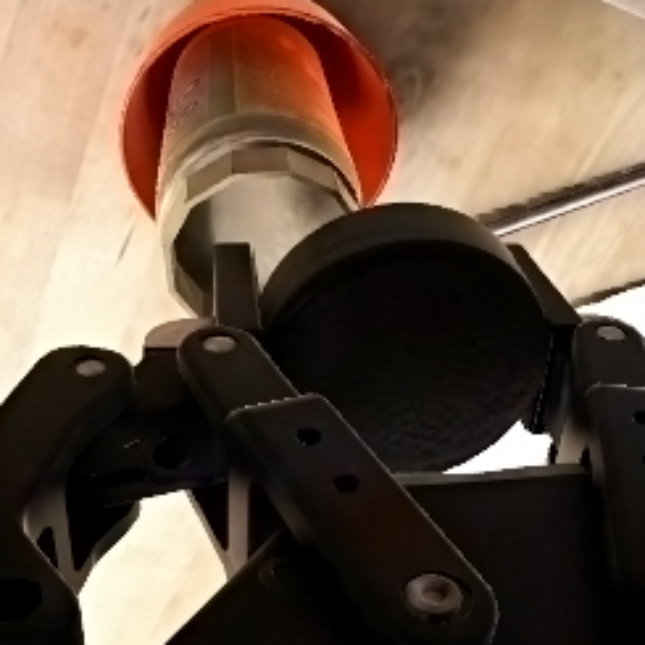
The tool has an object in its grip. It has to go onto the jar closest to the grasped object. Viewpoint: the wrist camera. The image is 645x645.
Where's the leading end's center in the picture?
(391, 326)
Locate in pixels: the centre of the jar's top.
(266, 262)
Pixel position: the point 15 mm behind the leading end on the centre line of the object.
(408, 377)
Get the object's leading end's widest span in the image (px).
277 px
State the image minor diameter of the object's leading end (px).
228 px
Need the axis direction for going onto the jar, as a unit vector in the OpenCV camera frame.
[0.00, -0.54, 0.84]
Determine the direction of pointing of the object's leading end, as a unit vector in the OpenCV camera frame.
[0.00, -0.48, 0.88]
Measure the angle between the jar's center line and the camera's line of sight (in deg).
33°
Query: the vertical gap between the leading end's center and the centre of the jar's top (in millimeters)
32 mm
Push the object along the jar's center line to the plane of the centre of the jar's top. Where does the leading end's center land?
(362, 233)
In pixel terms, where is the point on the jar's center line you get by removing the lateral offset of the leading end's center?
(277, 358)
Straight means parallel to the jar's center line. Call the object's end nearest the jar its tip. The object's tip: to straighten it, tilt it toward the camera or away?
Toward, by 4°.
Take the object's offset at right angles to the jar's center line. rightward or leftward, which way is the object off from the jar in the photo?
rightward
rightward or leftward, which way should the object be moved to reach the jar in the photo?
leftward
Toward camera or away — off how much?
2 mm toward the camera.
